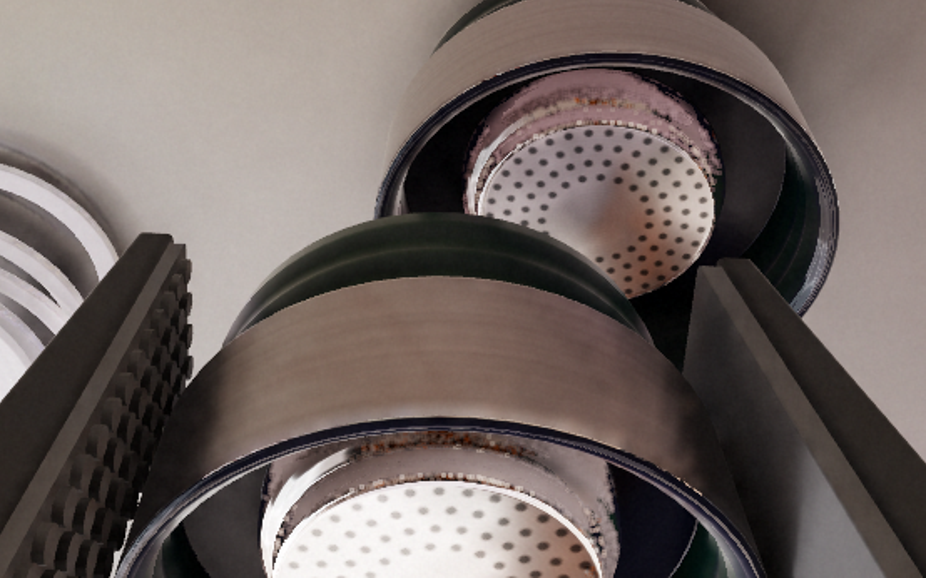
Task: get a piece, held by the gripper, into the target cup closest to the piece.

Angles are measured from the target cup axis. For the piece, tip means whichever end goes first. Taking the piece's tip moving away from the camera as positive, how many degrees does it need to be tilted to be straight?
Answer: -5°

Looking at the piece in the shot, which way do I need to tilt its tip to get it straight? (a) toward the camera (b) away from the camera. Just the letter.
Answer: a

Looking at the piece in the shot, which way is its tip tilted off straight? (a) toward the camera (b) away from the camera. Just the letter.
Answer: b

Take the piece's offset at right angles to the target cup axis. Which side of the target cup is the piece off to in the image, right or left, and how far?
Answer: Left, 23.8 mm

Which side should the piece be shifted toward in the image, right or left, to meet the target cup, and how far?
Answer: Right, 23.8 mm

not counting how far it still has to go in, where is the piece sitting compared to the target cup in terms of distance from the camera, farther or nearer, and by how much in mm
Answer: farther, 9.4 mm

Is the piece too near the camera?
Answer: No

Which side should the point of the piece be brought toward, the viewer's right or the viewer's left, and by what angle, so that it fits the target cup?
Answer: The viewer's right, 4°

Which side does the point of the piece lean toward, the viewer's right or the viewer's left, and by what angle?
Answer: The viewer's left, 4°
